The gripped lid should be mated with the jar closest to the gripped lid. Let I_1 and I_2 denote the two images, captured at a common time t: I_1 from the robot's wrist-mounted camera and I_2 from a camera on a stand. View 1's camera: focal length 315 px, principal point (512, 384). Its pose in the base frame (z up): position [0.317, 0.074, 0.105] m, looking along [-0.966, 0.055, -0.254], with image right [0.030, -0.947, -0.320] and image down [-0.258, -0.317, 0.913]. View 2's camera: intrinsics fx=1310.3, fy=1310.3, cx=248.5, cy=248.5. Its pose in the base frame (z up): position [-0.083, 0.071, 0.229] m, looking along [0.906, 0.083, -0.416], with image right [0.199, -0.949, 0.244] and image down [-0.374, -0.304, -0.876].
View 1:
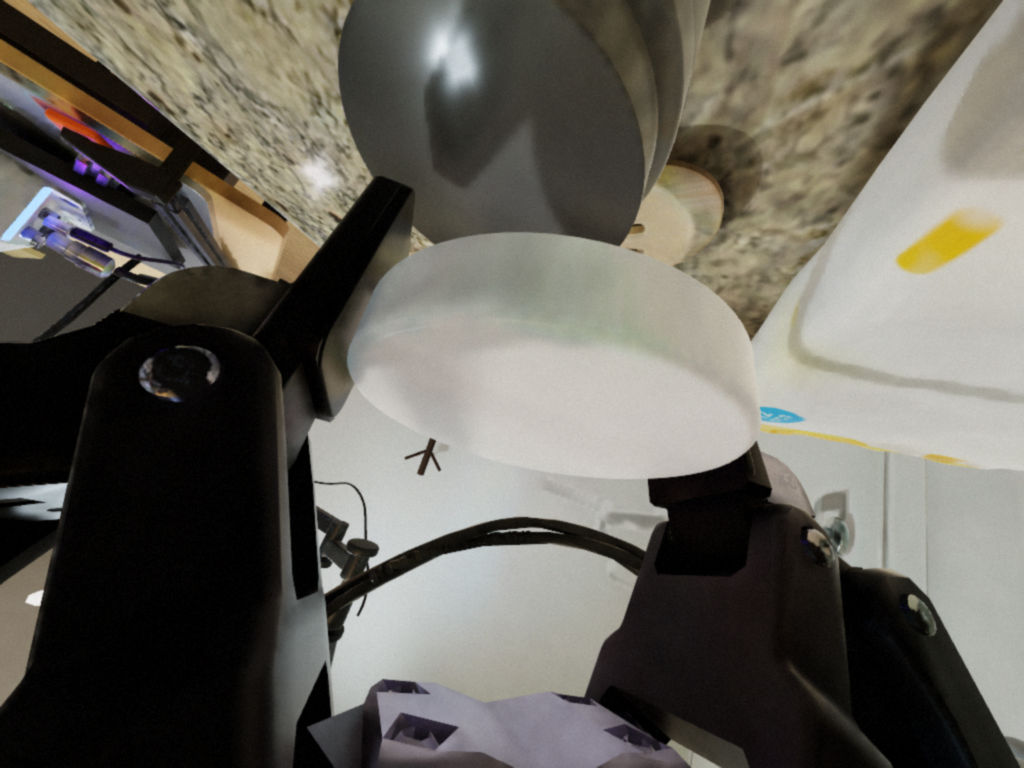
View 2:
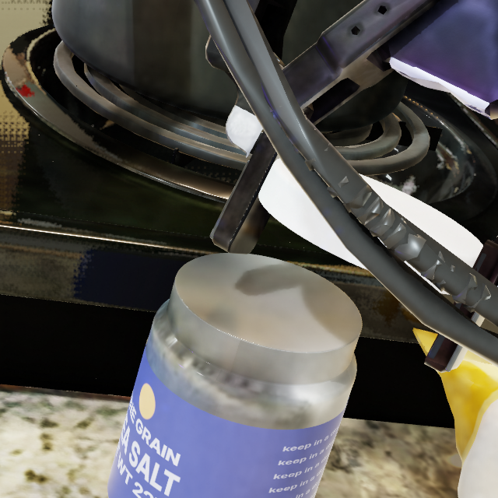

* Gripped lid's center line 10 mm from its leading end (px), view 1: (532, 427)

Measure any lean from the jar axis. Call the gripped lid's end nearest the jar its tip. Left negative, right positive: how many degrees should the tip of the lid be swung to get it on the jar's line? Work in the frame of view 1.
4.5°

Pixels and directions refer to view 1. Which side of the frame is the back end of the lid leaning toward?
Right
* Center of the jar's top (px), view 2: (269, 298)
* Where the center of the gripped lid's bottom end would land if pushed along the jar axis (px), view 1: (583, 251)

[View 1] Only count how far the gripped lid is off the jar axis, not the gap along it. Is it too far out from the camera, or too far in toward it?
Too far out from the camera, 4.7 mm.

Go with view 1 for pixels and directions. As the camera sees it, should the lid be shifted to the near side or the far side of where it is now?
the near side
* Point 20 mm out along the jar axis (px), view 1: (450, 273)

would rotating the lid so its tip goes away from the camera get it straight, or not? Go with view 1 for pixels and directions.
no

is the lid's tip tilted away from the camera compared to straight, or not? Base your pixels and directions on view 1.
yes

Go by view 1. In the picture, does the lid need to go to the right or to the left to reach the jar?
It needs to go to the left.

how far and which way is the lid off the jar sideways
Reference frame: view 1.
22.9 mm right
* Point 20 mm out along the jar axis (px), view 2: (286, 239)
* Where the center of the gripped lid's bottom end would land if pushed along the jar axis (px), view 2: (335, 333)
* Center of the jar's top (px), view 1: (488, 190)
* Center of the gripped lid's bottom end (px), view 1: (541, 378)
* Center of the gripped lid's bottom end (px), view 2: (364, 240)

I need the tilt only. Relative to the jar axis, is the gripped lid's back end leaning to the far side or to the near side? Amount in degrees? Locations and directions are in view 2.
10.0° to the far side

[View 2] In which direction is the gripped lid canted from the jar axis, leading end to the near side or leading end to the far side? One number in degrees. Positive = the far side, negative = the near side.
-10.0

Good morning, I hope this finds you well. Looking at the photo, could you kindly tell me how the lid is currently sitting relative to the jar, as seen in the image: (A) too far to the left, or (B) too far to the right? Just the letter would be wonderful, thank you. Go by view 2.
B

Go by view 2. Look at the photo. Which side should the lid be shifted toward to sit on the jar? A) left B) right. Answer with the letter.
A
